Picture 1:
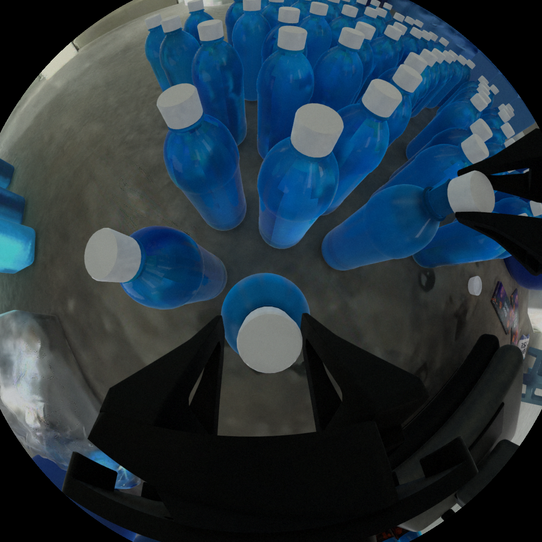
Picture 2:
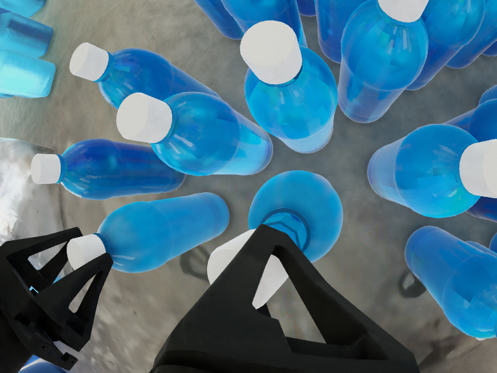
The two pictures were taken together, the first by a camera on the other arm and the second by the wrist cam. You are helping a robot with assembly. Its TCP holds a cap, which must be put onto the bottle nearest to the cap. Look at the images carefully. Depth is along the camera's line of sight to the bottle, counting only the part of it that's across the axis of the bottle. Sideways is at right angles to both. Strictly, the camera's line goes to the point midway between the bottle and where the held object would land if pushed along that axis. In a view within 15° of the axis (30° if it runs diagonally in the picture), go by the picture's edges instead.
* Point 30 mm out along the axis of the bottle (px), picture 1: (483,179)
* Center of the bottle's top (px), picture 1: (455,193)

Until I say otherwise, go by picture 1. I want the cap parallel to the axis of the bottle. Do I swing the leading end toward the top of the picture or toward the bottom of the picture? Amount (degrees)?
6.3° down
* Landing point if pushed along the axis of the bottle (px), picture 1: (455,201)

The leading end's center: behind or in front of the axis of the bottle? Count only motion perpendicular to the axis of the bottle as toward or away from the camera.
In front

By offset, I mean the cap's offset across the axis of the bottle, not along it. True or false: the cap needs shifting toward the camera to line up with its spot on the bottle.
False
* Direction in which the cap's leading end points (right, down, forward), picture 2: [0.52, -0.15, 0.84]
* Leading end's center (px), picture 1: (461,198)
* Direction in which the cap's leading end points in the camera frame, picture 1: [0.13, -0.12, 0.98]
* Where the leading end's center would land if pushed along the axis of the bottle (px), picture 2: (265,254)
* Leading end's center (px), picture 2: (262,258)
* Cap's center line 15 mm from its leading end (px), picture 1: (474,194)

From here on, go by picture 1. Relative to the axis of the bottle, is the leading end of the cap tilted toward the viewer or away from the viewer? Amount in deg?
14.2° away
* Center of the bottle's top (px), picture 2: (276,245)
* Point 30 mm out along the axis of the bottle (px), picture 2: (260,265)

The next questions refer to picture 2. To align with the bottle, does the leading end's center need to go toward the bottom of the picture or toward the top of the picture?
Up

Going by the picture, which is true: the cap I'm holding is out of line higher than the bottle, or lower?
lower
